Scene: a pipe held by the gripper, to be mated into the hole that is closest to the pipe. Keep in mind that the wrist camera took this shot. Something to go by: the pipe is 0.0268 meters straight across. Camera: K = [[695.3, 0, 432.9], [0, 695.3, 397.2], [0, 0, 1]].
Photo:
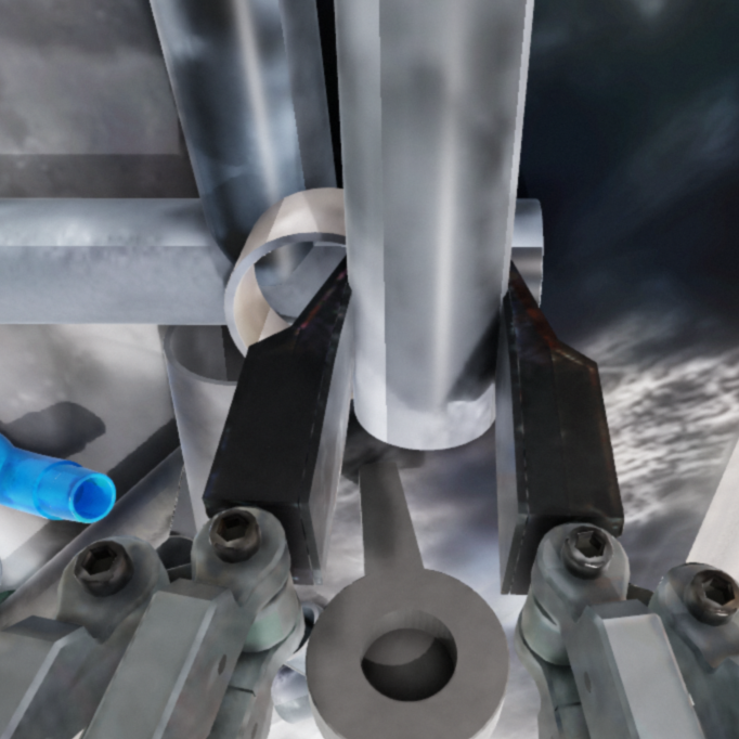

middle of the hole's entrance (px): [408, 653]
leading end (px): [425, 406]
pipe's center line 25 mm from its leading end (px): [428, 285]
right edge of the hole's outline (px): [457, 655]
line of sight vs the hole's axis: 28°
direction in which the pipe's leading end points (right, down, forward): [-0.02, 0.83, 0.56]
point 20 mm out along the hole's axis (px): [410, 616]
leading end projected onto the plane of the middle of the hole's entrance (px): [409, 659]
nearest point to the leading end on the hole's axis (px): [424, 400]
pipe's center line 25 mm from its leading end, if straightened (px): [432, 296]
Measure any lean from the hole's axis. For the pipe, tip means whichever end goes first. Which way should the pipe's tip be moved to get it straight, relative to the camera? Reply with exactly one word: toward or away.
away
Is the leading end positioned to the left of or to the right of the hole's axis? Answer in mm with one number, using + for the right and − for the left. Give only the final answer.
+0.4
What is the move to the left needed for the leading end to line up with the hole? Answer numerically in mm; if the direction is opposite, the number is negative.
+0.4
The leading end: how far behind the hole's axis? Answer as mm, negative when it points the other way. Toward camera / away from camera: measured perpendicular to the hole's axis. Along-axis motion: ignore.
-1.8
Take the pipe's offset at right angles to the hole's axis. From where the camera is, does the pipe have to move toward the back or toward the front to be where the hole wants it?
back
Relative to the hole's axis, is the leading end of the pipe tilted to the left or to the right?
right
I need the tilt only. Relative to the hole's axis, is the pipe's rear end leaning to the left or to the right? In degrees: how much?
2° left
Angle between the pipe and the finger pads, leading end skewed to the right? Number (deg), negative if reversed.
+1
